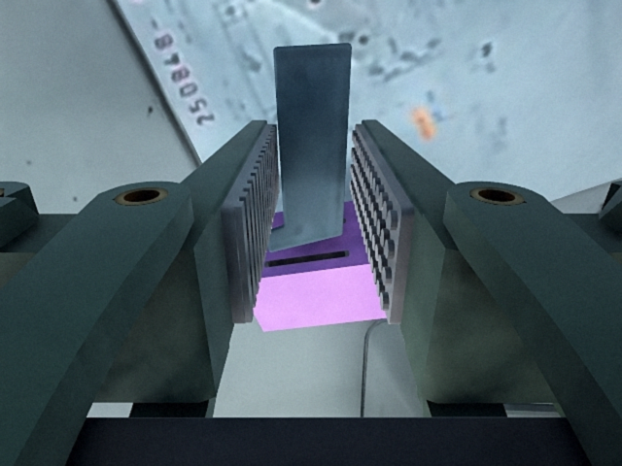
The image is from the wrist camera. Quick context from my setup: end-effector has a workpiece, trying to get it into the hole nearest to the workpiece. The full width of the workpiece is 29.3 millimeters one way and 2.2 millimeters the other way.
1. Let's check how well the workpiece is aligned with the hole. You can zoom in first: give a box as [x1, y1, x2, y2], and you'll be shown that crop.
[150, 0, 460, 310]
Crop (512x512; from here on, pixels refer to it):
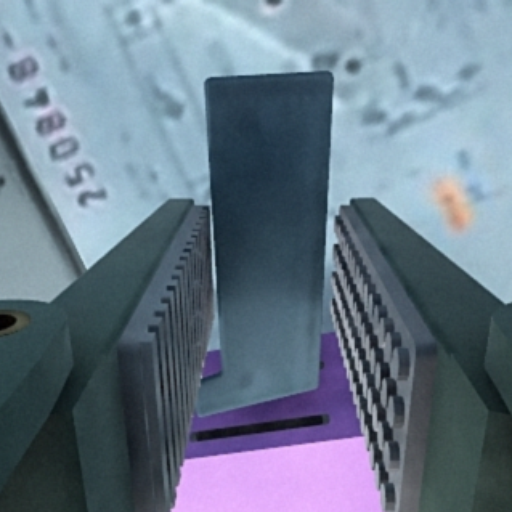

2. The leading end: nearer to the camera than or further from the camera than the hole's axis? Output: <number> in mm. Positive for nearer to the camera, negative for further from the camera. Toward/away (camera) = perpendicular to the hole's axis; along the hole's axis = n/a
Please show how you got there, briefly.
Leading end at (258, 402), hole at (258, 428)
Gap along the axis ≈ 10.7 mm
Pushed straight in, it lands at (268, 432)
Its miss has a component of 7.4 px nearer to the camera
Scale that way ≈ 3.27 px/mm
Offset = 7.4 / 3.27 = 2.3 mm
Final answer: 2.3

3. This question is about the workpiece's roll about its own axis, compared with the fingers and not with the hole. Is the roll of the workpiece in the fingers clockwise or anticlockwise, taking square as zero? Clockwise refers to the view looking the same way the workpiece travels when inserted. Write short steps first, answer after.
Across its leading end, its midline runs from (197, 416) to (315, 389)
Square in the fingers, that would run from (194, 400) to (323, 404)
So it's rolled about 24° anticlockwise
Final answer: Anticlockwise

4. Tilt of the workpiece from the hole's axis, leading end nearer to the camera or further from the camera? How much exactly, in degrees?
Nearer, 10 degrees

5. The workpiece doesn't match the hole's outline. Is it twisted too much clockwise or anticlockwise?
anticlockwise

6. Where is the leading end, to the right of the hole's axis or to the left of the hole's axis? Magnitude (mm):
Right, 1.7 mm

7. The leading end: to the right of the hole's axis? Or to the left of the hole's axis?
Right

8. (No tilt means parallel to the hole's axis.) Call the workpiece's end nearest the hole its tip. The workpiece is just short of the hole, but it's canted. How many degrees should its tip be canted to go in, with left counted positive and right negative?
-16°

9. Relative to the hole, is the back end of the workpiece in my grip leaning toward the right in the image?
Yes

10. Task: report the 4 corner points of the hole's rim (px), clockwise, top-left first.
(196, 431), (322, 414), (323, 424), (195, 441)

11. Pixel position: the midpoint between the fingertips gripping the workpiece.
(271, 265)

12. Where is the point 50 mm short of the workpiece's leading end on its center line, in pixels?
(266, 168)

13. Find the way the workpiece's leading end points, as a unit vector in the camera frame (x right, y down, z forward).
[-0.03, 0.84, 0.55]

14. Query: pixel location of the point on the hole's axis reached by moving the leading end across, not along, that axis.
(248, 397)
